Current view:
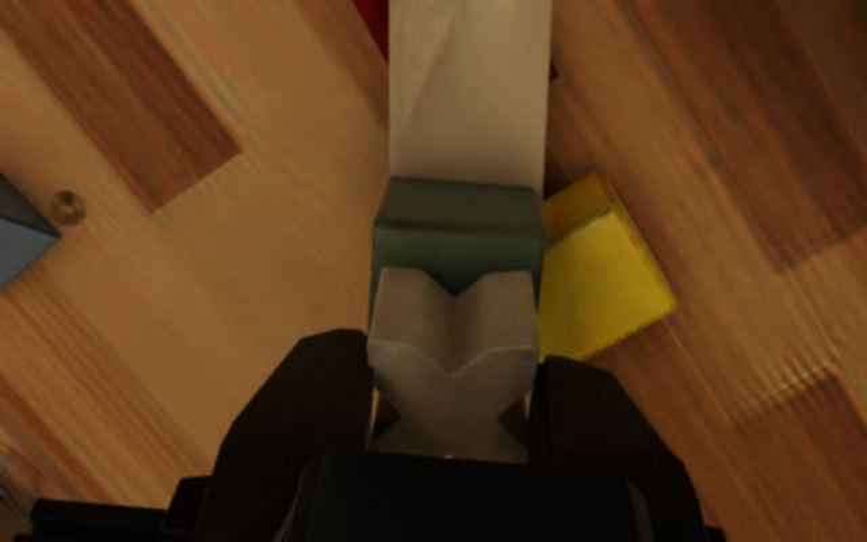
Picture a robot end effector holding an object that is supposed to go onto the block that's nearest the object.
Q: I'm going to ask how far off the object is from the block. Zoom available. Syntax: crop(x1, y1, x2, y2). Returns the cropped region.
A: crop(300, 110, 650, 460)
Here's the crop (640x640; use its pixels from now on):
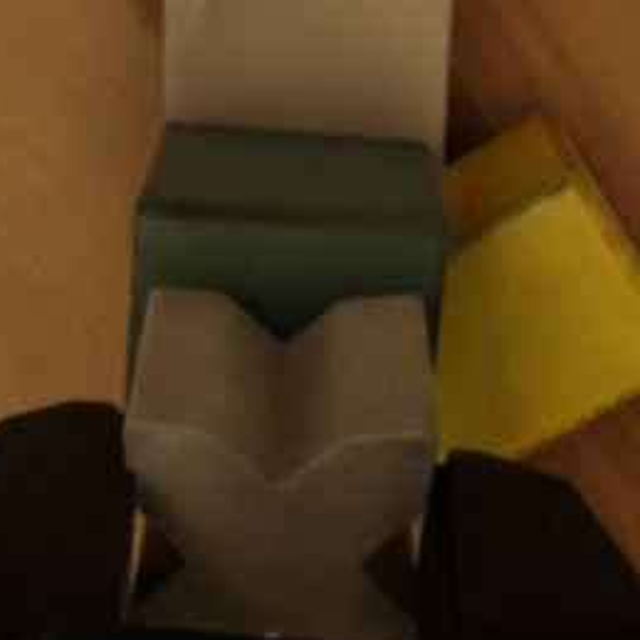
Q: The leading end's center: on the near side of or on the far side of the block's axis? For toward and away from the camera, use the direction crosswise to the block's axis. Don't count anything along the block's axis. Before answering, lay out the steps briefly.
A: Leading end at [282, 409], block at [280, 365]
Gap along the axis ≈ 2.1 mm
Pushed straight on, it lands at [282, 400]
Its miss has a component of 34.6 px to the far side
Scale that way ≈ 9.92 px/mm
Offset = 34.6 / 9.92 = 3.5 mm
Final answer: far side
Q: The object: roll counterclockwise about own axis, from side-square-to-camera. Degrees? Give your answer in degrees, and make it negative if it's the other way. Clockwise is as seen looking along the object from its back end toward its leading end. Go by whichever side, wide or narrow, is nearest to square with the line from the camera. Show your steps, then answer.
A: Across its leading end, its midline runs from [149, 403] to [415, 415]
Square to the camera, that would run from [149, 403] to [415, 415]
So it's rolled about 0°
Final answer: 0
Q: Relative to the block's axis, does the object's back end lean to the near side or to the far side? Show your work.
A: If it were straight, the object would be seen about 24° from end-on
It's seen about 30° from end-on
Its back end leans 30 - 24 = 6° to the far side, so its leading end points to the near side
Final answer: far side
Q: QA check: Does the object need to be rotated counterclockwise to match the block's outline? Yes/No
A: No
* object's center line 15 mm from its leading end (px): [278, 498]
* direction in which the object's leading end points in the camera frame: [0.04, -0.44, 0.90]
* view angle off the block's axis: 23°
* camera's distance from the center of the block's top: 16.5 cm
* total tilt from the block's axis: 6°
